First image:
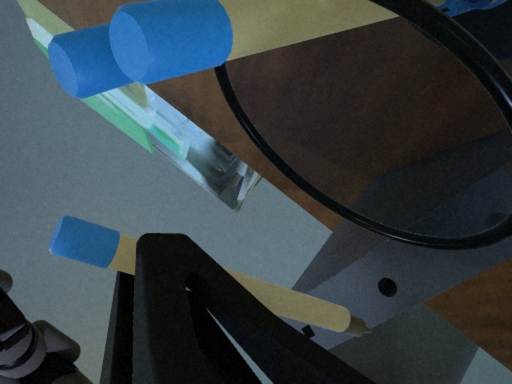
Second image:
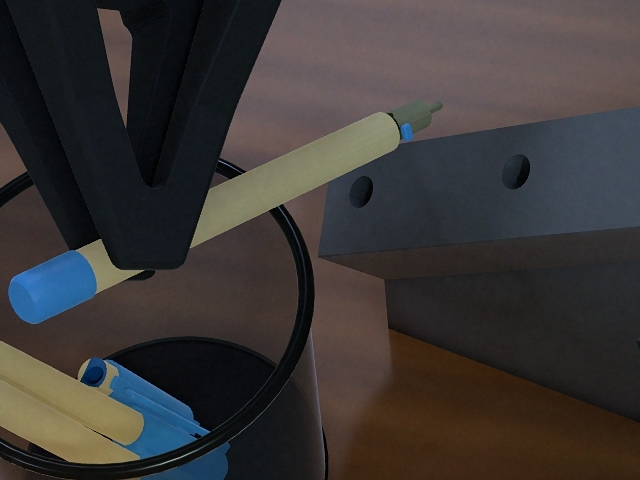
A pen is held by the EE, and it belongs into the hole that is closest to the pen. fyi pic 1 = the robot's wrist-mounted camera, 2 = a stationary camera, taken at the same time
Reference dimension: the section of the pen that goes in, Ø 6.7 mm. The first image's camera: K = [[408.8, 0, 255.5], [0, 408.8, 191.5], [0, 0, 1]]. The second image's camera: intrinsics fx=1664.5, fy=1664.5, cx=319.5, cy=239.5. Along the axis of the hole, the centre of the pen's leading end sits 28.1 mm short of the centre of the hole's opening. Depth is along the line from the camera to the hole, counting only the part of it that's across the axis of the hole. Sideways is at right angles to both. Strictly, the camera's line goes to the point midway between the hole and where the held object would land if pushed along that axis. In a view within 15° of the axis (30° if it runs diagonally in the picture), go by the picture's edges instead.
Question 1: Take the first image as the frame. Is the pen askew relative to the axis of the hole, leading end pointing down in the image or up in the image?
down
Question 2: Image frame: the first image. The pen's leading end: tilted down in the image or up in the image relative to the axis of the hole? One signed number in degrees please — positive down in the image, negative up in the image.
+34
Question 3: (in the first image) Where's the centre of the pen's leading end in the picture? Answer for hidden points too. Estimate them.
(370, 331)
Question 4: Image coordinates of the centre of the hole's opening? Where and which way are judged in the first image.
(387, 287)
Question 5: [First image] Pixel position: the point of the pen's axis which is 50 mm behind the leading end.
(269, 300)
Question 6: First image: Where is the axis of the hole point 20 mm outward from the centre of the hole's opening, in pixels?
(368, 304)
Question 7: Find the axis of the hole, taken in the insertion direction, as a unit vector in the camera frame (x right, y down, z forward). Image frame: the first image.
[0.62, -0.16, 0.77]
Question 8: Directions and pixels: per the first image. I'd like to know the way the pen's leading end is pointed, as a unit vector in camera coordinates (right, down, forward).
[0.78, 0.36, 0.50]
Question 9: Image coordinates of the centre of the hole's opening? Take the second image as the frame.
(515, 171)
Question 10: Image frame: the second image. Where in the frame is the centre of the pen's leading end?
(441, 103)
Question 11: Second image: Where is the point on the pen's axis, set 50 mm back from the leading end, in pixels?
(282, 178)
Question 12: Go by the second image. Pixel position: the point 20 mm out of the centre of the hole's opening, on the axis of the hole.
(458, 147)
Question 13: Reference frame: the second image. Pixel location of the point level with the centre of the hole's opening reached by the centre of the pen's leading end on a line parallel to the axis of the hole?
(522, 140)
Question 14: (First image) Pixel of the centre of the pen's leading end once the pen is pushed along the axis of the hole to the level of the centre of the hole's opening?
(396, 304)
